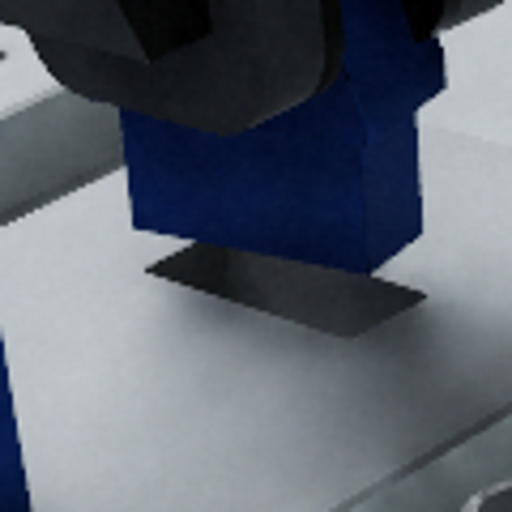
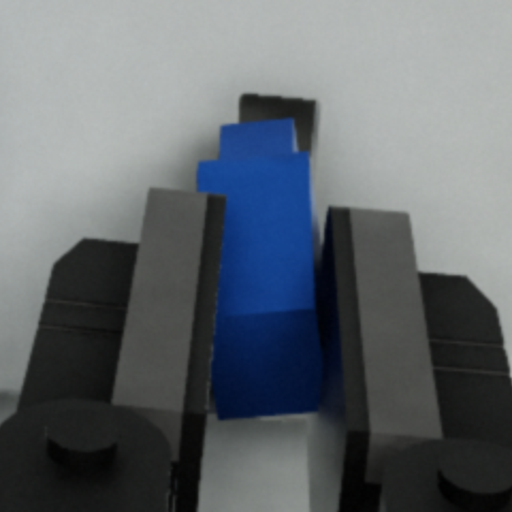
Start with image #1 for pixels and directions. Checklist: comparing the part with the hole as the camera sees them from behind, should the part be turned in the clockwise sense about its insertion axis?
Yes

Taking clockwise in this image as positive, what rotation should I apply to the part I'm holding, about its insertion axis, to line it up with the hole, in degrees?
+10°

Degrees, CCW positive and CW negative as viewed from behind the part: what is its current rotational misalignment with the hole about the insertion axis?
10°

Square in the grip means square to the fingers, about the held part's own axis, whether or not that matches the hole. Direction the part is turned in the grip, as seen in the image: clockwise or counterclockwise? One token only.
counterclockwise
